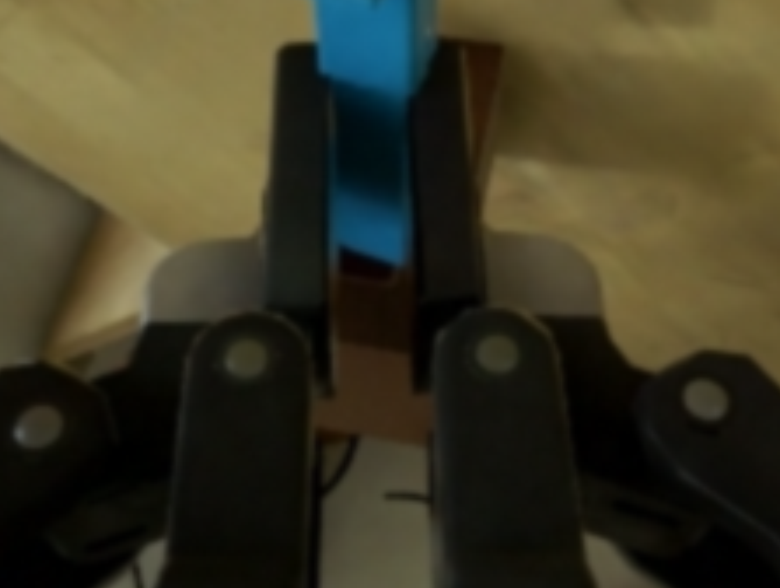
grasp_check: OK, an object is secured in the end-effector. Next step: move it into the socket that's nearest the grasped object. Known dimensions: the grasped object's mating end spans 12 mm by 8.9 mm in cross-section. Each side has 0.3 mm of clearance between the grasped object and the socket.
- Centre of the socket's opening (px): (355, 248)
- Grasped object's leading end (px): (384, 234)
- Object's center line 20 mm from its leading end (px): (382, 146)
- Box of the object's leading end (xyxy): [339, 201, 429, 269]
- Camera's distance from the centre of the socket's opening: 16.6 cm
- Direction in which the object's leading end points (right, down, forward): [0.03, 0.58, 0.81]
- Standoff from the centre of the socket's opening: 7.3 mm
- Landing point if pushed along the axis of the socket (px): (386, 263)

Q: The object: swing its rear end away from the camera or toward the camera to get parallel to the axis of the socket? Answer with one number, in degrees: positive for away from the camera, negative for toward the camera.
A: 0

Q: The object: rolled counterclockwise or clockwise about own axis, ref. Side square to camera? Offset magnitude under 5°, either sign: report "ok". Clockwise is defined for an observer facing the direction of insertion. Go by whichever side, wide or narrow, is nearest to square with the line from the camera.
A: Clockwise

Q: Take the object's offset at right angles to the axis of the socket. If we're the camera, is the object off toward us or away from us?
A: toward us

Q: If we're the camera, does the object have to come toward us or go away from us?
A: away from us

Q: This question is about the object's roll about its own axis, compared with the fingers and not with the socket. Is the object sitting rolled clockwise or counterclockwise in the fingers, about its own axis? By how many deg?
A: 23° clockwise

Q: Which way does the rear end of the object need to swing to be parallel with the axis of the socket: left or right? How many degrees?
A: 0°

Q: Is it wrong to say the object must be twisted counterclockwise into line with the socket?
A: No

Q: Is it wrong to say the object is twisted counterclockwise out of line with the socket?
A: Yes
